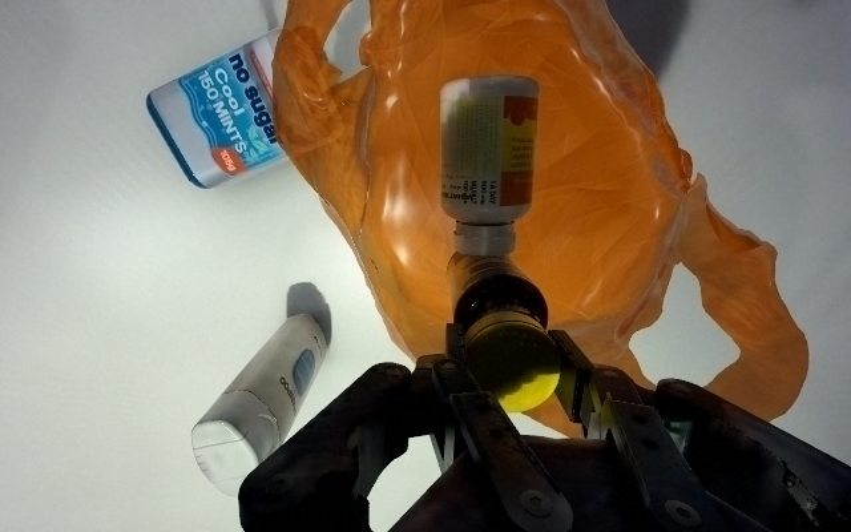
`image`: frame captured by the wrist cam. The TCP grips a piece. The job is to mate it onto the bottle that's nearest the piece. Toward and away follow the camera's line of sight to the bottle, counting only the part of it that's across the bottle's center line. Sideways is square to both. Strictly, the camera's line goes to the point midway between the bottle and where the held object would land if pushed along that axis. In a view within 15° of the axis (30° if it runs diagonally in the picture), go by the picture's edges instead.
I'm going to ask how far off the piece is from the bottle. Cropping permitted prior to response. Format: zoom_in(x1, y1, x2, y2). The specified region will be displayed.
zoom_in(430, 250, 590, 410)
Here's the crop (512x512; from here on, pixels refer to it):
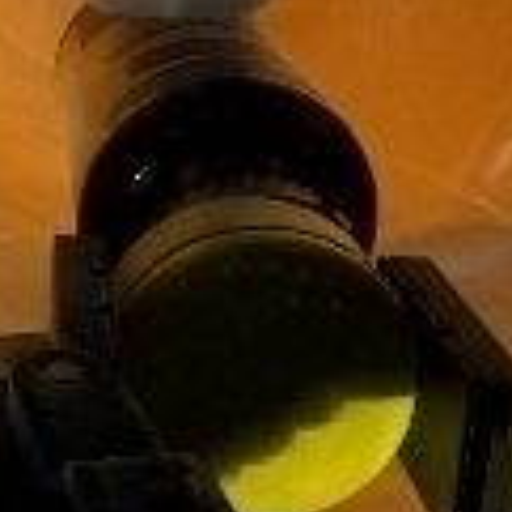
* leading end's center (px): (240, 332)
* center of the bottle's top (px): (261, 298)
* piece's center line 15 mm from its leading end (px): (262, 392)
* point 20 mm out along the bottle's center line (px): (295, 377)
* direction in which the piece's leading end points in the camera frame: [0.03, -0.25, 0.97]
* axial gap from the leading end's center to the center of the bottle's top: 9.4 mm
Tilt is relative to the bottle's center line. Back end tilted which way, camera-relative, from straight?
Toward the camera.
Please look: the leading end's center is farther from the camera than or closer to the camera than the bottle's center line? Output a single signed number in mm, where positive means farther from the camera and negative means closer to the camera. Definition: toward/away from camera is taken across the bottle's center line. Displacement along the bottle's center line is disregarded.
-2.0
